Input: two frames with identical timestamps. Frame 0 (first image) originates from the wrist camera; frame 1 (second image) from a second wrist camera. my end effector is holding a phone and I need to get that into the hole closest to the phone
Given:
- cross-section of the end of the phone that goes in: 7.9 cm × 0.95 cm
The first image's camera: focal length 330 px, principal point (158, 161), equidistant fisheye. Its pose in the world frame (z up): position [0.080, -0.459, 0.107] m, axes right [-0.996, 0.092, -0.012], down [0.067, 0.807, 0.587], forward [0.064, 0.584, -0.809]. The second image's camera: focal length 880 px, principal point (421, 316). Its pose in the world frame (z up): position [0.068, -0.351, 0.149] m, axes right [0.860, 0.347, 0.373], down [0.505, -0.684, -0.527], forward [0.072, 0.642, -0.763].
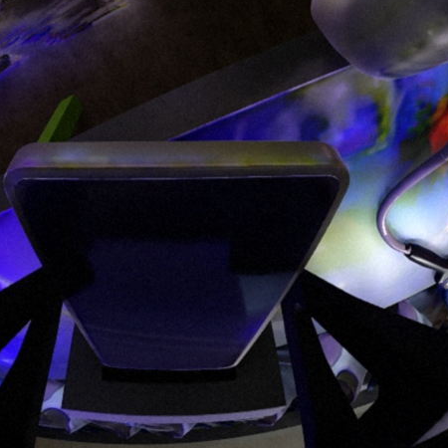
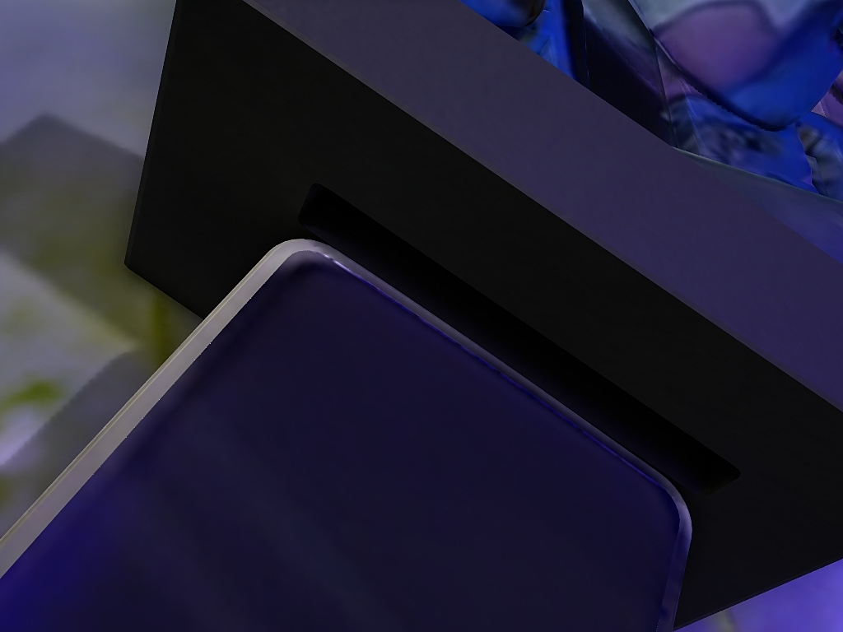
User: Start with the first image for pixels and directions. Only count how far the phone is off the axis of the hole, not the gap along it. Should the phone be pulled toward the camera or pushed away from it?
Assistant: pulled
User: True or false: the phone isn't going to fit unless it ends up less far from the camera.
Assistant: True
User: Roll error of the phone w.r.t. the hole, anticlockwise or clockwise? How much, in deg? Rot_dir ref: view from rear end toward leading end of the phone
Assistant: clockwise, 1°
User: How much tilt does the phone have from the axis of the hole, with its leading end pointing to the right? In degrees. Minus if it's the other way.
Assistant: 0
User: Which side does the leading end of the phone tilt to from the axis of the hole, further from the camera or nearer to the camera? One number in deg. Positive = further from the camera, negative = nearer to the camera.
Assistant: 5
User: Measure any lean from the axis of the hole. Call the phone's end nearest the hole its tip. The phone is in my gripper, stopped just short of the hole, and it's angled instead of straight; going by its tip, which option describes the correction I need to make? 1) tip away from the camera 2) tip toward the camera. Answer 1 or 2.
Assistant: 2
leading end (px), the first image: (169, 363)
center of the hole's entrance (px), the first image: (169, 374)
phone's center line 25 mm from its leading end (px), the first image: (170, 351)
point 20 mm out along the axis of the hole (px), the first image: (170, 364)
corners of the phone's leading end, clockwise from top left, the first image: (112, 353), (226, 354), (227, 368), (110, 367)
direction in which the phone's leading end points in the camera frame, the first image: [0.01, 0.76, 0.65]
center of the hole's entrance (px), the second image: (514, 344)
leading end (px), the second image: (489, 373)
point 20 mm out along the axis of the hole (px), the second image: (465, 435)
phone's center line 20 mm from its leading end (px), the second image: (444, 461)
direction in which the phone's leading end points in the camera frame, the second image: [0.38, -0.60, 0.71]
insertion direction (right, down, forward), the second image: [0.42, -0.64, 0.65]
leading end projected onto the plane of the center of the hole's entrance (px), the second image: (493, 366)
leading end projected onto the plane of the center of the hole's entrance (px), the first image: (169, 363)
